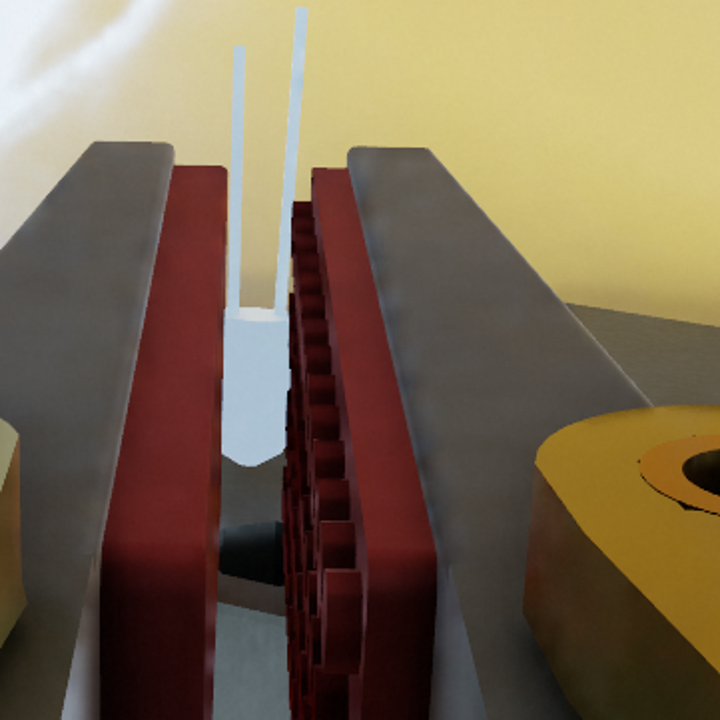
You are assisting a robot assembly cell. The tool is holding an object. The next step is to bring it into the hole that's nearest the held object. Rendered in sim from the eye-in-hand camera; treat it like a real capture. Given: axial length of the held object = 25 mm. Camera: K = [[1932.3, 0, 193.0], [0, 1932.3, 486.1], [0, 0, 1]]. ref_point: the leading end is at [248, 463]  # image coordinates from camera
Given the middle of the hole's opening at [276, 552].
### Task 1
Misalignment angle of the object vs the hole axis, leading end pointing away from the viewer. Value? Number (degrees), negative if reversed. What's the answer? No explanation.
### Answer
-11

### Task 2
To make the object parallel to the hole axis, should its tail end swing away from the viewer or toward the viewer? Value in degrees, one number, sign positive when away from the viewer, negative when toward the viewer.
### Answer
-11

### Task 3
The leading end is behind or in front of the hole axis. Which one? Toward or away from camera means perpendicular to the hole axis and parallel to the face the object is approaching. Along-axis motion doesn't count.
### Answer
in front

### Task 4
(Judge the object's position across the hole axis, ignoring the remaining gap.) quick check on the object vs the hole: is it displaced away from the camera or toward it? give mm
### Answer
toward the camera, 6.4 mm

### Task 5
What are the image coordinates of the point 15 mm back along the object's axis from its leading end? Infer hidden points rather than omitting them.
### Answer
[263, 197]

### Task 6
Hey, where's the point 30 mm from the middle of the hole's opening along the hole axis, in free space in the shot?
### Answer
[304, 61]

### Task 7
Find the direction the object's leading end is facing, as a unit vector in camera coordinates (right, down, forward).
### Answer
[-0.05, 0.97, 0.22]

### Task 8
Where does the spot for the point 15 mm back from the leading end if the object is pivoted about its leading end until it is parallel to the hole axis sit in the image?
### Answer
[260, 205]

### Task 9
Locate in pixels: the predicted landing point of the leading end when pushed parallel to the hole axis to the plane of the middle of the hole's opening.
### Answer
[241, 597]
